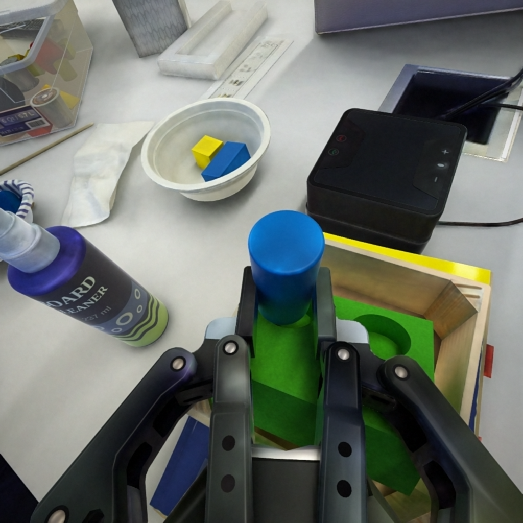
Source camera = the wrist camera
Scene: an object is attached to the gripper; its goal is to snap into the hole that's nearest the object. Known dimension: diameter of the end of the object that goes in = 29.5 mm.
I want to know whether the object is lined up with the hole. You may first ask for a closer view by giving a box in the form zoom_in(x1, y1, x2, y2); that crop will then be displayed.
zoom_in(190, 190, 390, 390)
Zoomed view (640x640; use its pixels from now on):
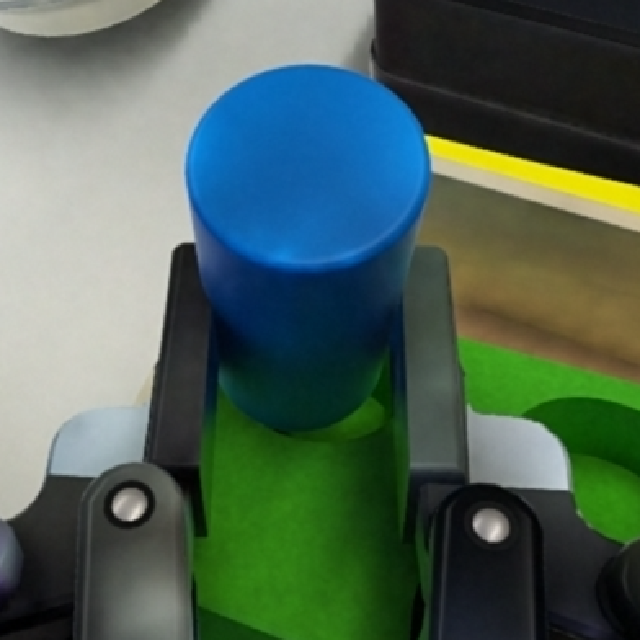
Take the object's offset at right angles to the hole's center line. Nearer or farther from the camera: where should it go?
farther
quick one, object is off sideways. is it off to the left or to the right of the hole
to the left
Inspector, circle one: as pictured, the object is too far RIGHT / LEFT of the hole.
Left
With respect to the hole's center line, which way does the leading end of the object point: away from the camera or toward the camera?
away
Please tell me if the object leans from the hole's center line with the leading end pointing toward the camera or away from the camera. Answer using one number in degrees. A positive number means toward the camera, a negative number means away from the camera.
-28
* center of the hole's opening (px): [319, 379]
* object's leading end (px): [297, 350]
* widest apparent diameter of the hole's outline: 171 px
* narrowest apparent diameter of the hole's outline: 116 px
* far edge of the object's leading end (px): [302, 273]
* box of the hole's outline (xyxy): [235, 325, 405, 441]
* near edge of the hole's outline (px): [317, 442]
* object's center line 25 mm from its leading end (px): [300, 285]
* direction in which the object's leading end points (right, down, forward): [0.05, 0.49, 0.87]
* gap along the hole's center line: 6.8 mm
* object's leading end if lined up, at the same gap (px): [321, 349]
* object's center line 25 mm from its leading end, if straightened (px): [302, 227]
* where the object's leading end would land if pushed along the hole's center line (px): [296, 380]
